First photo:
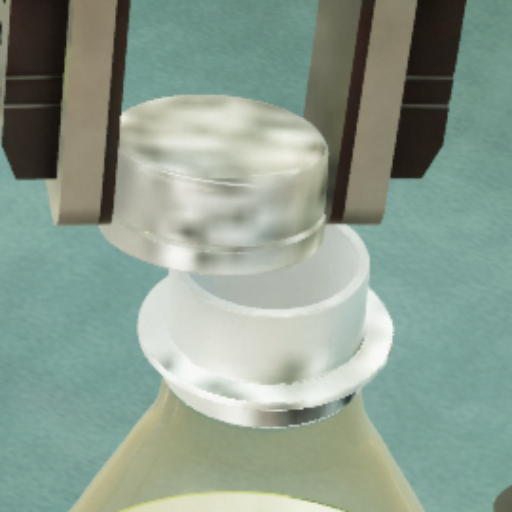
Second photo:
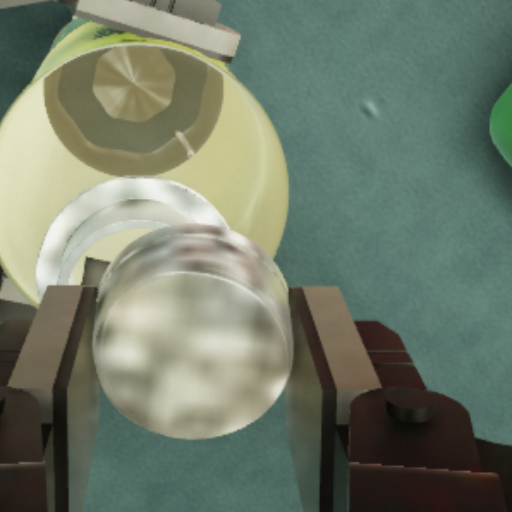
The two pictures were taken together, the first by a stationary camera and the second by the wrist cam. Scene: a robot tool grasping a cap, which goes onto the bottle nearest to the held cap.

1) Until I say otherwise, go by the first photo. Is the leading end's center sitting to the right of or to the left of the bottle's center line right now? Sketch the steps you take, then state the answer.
Leading end at (210, 227), bottle at (269, 255)
Gap along the axis ≈ 4.8 mm
Pushed straight on, it lands at (209, 259)
Its miss has a component of 60.2 px to the left
Scale that way ≈ 8.09 px/mm
Offset = 60.2 / 8.09 = 7.4 mm
Final answer: left
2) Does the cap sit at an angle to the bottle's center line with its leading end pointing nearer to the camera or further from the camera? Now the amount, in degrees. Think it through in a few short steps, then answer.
Leading end at (210, 227)
10 mm back along its center line: (216, 153)
If it were straight, that would be at (213, 159)
The difference has a component of 8.2 px further from the camera
At about 4.6 px/mm, that's 8.2 / 4.6 = 1.8 mm
Its tail end leans asin(1.8 / 10) = 10° that way, so its leading end points nearer to the camera
Final answer: 10° nearer
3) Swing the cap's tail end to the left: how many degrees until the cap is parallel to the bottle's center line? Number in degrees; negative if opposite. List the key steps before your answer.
Leading end at (210, 227)
10 mm back along its center line: (216, 153)
If it were straight, that would be at (213, 159)
The difference has a component of 3.2 px to the right
At about 8.21 px/mm, that's 3.2 / 8.21 = 0.4 mm
Its tail end leans asin(0.4 / 10) = 2° that way, so its leading end points to the left
Final answer: 2
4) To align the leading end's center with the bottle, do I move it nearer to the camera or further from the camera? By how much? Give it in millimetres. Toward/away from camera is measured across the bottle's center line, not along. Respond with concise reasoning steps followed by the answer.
The first photo: leading end at (210, 227), bottle at (269, 255)
The second photo: leading end at (193, 310), bottle at (139, 300)
Let g be the gap along the axis, d the offset away from the first photo's camera, and s the offset to the right in the first photo
s ≈ -7.4 mm
In the first photo it looks 3.1 mm out along the axis: 0.82 g + 0.58 d = 3.1
In the second photo it looks 2.0 mm out along the axis: 0.34 g + 0.92 d - 0.2 s = 2.0
Solving: g = 4.6 mm, d = -1.1 mm
Final answer: 1.1 mm further
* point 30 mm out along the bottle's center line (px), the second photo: (144, 386)
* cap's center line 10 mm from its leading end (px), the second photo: (192, 348)
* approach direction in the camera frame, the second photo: [-0.07, -0.17, 0.98]
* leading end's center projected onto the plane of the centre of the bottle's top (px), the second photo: (190, 298)
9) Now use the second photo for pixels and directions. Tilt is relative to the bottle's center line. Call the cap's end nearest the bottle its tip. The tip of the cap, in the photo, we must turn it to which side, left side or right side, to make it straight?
left
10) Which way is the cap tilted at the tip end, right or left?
Right
